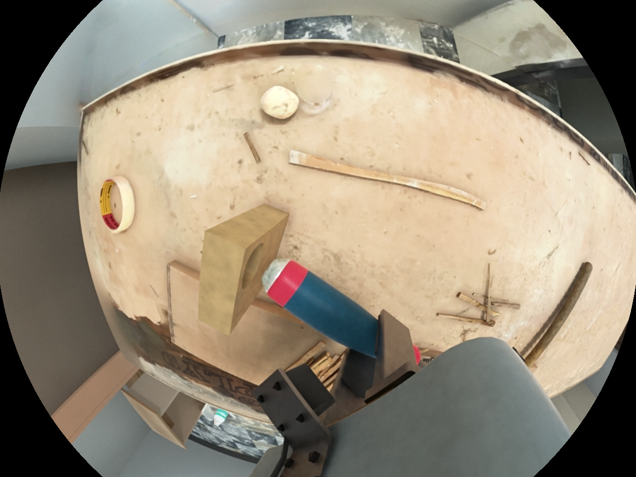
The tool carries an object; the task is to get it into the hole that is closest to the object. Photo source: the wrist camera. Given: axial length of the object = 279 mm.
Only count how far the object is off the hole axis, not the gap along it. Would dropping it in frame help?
Yes
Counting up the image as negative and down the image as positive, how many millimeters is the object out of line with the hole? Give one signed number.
-2.6 mm
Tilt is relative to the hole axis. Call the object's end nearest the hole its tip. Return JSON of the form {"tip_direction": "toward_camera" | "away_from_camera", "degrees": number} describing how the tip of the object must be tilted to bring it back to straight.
{"tip_direction": "away_from_camera", "degrees": 6}
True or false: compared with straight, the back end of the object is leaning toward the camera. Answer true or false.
false
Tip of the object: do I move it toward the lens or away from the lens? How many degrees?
Away from the lens, 6°
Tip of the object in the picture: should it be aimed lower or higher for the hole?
lower
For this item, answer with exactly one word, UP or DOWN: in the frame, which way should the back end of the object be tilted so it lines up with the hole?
UP
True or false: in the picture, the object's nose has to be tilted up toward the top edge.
False
